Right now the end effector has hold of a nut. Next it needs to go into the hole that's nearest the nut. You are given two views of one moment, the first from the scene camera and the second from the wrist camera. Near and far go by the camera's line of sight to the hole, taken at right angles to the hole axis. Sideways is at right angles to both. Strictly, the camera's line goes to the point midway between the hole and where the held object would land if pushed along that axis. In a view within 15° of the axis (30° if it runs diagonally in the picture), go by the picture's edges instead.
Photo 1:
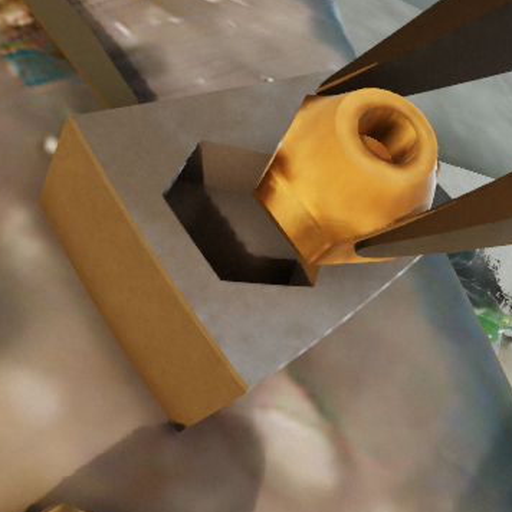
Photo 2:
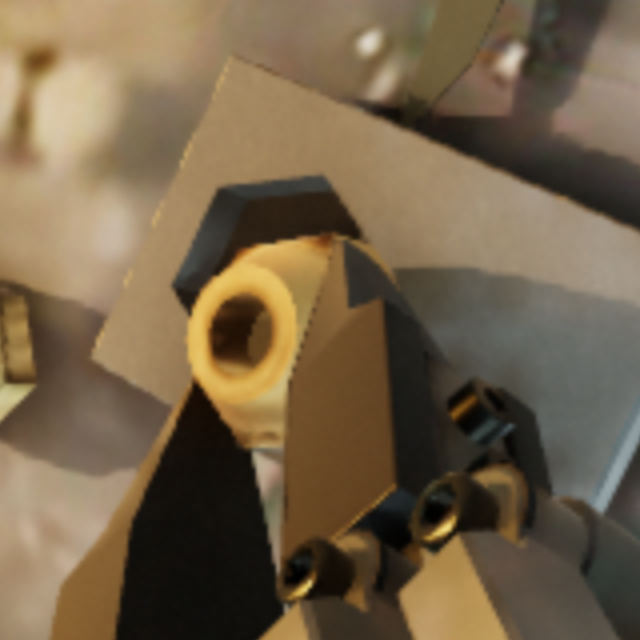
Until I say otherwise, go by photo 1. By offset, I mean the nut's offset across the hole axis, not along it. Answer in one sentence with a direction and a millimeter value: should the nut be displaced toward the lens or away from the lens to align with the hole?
It should be displaced 11 mm toward the lens.
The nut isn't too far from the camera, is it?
Yes, it is.
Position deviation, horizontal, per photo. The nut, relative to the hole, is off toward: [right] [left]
Right
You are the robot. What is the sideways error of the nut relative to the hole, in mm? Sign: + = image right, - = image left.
+8 mm
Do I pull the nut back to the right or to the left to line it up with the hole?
left
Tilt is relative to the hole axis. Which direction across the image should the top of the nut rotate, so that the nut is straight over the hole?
Right
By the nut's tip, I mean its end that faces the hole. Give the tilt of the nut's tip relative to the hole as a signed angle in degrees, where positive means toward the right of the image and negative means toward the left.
+2°
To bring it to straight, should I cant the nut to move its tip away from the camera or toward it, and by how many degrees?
Tip toward the camera, 18°
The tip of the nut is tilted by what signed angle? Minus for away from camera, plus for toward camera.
-18°
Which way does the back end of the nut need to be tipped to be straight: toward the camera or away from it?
The back end needs to be tipped away from the camera.
